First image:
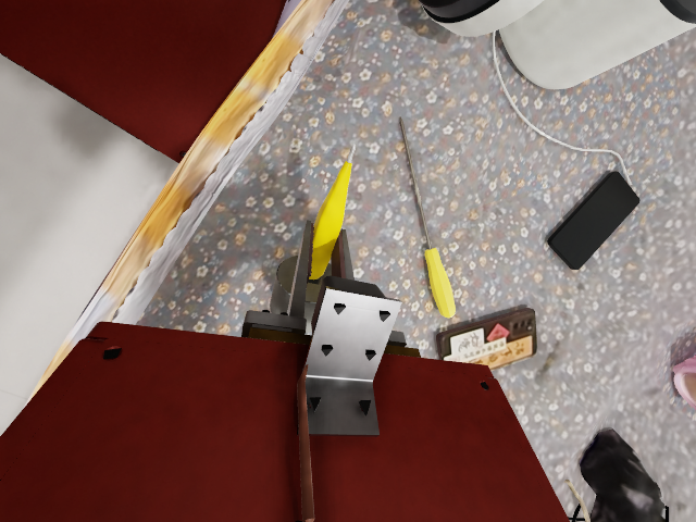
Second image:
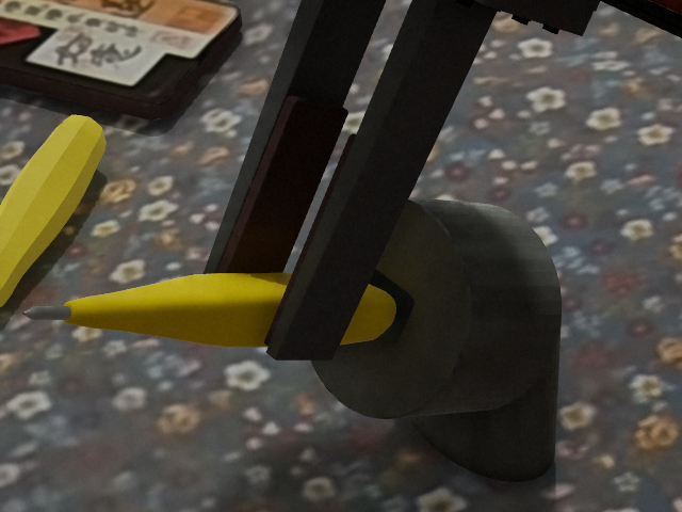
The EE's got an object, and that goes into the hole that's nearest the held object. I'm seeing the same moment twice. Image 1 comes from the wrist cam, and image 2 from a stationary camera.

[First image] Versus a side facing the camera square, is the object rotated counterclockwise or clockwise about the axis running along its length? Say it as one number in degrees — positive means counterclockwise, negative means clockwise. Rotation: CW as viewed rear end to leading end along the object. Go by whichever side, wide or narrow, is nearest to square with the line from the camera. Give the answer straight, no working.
18

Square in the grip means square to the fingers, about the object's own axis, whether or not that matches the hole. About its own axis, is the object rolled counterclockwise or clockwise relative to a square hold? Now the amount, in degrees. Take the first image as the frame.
Counterclockwise, 8°

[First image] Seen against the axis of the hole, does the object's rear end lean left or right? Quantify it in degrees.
0°

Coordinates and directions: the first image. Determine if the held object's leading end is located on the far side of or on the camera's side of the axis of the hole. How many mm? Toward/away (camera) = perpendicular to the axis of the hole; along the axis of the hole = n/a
Far side, 0.1 mm

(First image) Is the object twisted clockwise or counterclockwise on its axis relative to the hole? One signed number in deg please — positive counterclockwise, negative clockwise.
10

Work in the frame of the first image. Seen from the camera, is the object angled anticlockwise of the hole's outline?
Yes
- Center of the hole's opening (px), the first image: [311, 276]
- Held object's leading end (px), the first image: [311, 275]
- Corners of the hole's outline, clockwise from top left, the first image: [301, 268], [322, 273], [321, 285], [299, 280]
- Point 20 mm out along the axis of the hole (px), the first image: [317, 259]
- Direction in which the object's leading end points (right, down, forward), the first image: [-0.32, 0.75, 0.58]
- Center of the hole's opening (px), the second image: [379, 306]
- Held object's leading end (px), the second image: [377, 307]
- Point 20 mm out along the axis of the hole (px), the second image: [328, 307]
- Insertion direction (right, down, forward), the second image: [0.66, 0.02, 0.75]
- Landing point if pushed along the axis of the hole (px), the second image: [380, 307]
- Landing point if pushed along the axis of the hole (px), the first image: [311, 276]

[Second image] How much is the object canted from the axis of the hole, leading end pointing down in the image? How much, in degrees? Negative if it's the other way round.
-1
